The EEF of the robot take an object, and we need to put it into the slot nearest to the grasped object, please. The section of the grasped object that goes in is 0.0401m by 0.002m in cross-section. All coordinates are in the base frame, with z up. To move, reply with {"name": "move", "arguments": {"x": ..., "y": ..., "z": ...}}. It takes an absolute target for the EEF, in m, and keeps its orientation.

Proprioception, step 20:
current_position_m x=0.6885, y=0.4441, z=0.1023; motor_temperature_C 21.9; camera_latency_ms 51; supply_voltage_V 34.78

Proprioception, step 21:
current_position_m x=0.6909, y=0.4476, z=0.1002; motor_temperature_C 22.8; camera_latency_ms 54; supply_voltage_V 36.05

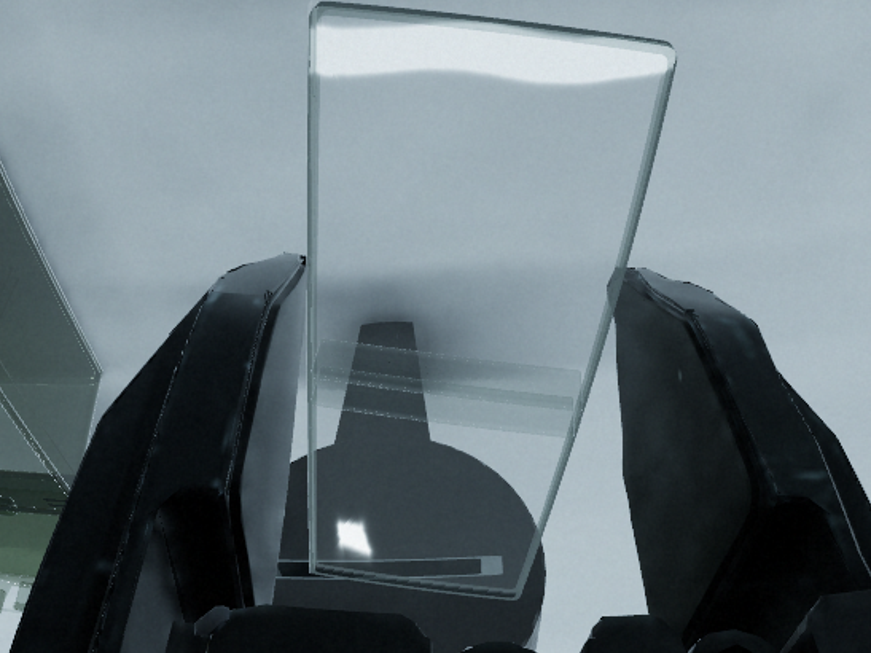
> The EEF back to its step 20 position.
{"name": "move", "arguments": {"x": 0.6885, "y": 0.4441, "z": 0.1023}}
